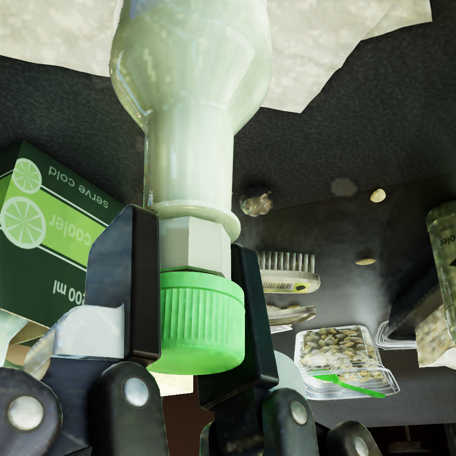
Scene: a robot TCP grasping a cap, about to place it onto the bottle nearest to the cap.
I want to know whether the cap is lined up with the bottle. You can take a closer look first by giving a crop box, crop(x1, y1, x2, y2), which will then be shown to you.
crop(90, 230, 260, 400)
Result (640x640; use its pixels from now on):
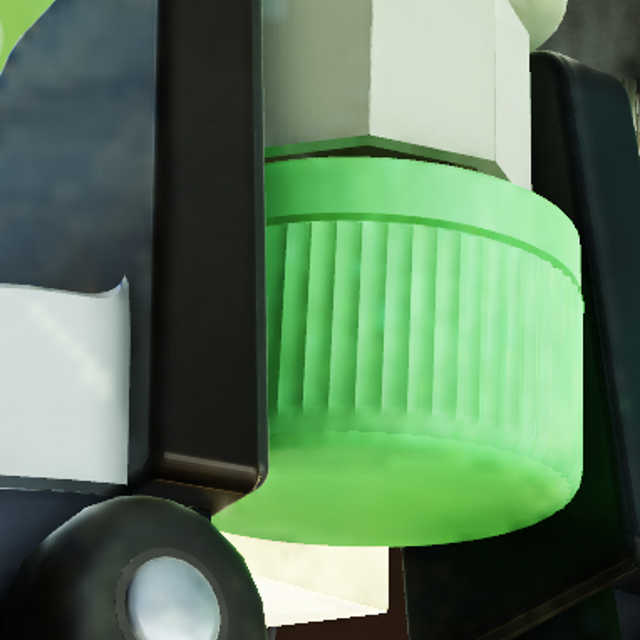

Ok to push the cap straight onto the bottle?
Yes. It's lined up and straight, so guide it straight on.

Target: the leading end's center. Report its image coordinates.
(366, 242)

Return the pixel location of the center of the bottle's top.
(360, 205)

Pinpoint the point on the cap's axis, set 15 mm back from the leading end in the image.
(355, 487)

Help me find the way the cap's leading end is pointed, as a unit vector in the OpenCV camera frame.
[0.00, -0.88, 0.48]

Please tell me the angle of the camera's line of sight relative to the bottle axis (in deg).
68 degrees

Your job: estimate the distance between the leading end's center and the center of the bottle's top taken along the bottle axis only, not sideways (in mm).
2.2 mm

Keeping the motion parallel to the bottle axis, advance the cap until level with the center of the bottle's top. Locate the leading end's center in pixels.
(367, 208)

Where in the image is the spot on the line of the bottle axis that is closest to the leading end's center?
(359, 238)
